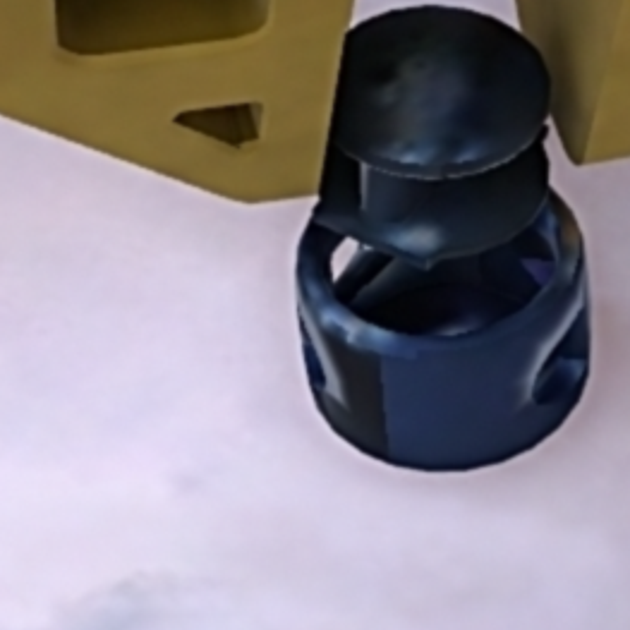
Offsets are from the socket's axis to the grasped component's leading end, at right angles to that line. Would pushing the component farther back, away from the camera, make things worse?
Yes

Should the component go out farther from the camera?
No

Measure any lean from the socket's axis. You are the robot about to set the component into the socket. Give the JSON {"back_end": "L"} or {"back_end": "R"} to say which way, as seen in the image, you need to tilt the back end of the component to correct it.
{"back_end": "L"}

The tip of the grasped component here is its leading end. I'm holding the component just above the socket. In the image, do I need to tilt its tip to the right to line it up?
Yes
